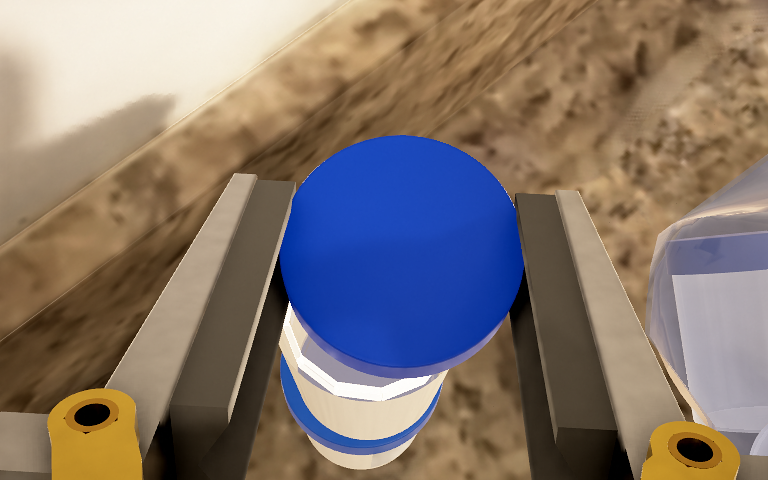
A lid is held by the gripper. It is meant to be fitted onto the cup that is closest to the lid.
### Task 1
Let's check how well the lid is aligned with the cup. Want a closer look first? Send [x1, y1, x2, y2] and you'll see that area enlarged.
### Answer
[260, 40, 700, 480]
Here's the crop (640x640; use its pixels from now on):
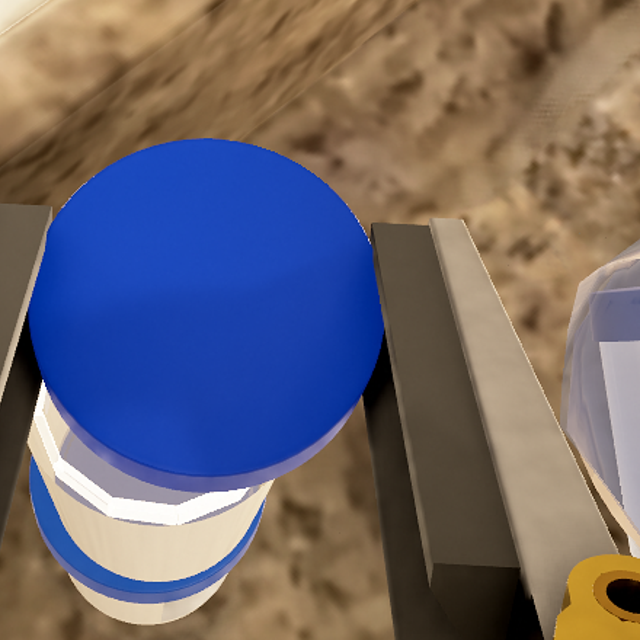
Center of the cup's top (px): (161, 386)
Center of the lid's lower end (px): (204, 323)
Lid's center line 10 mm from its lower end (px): (206, 299)
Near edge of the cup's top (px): (150, 513)
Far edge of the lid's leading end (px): (216, 167)
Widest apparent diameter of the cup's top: 257 px
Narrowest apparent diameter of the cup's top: 242 px
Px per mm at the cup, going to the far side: 6.2
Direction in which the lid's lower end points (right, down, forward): [-0.01, 0.32, 0.95]
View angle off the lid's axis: 17.6°
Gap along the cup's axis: 0.026 m
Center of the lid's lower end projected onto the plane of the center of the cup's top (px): (197, 387)
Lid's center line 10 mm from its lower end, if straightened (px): (208, 294)
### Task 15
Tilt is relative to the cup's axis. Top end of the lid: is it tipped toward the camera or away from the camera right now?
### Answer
toward
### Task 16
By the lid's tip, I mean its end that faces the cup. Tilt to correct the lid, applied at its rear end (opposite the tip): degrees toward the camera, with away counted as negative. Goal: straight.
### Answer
-4.3°
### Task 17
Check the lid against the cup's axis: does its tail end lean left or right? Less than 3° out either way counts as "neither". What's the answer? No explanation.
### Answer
neither
